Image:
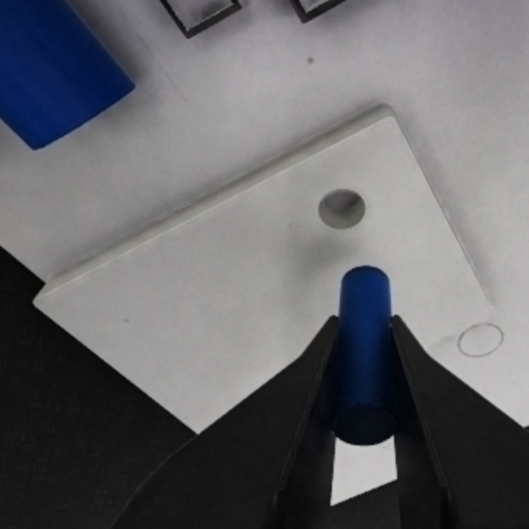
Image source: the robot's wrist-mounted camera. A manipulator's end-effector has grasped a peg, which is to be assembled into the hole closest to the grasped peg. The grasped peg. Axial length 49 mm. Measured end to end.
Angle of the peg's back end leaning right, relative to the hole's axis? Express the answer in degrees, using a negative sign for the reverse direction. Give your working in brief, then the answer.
Leading end at (365, 284)
30 mm back along its center line: (365, 358)
If it were straight, that would be at (375, 358)
The difference has a component of 10.3 px left
At about 3.72 px/mm, that's 10.3 / 3.72 = 2.8 mm
Its back end leans asin(2.8 / 30) = 5° that way, so its leading end points right
So: -5
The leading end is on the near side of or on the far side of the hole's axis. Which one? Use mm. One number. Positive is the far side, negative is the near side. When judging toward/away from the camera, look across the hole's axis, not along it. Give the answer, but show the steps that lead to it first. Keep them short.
Leading end at (365, 284), hole at (342, 210)
Gap along the axis ≈ 25.5 mm
Pushed straight in, it lands at (359, 239)
Its miss has a component of 31.1 px to the far side
Scale that way ≈ 2.26 px/mm
Offset = 31.1 / 2.26 = 13.8 mm
So: 13.8
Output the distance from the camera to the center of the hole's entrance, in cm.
16.3 cm
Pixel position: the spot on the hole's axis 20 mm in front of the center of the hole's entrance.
(344, 242)
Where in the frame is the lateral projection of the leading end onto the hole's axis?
(345, 252)
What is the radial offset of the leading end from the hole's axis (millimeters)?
14.6
